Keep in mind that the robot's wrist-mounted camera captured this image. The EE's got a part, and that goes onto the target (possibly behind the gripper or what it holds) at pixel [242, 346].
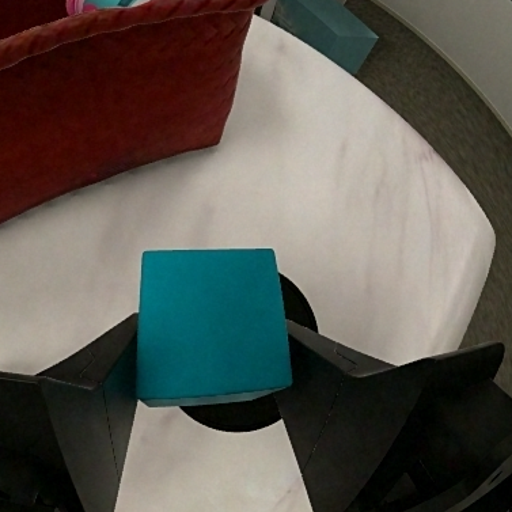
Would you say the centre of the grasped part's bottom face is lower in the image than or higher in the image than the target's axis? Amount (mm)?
Lower, 1 mm
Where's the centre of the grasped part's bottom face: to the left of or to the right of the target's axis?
Left
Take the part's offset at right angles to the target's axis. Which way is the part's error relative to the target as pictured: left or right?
Left
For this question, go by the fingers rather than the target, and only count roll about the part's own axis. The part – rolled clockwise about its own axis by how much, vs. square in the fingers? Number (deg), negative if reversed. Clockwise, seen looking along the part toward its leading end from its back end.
0
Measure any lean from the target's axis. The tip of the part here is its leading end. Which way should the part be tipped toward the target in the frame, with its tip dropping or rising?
rising
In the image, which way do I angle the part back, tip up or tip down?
Tip up
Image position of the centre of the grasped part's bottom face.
[200, 350]
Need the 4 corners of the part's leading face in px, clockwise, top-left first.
[149, 298], [246, 299], [255, 404], [146, 406]
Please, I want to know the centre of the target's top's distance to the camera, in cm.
15.7 cm
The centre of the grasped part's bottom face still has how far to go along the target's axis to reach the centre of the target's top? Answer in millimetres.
Hard to tell when looking along the axis: about 26 to 42 mm. A look from the side would settle it.
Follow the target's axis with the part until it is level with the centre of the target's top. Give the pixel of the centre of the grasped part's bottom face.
[193, 348]
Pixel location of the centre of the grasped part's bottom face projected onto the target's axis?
[263, 347]
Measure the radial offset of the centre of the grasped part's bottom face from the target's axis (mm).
25 mm
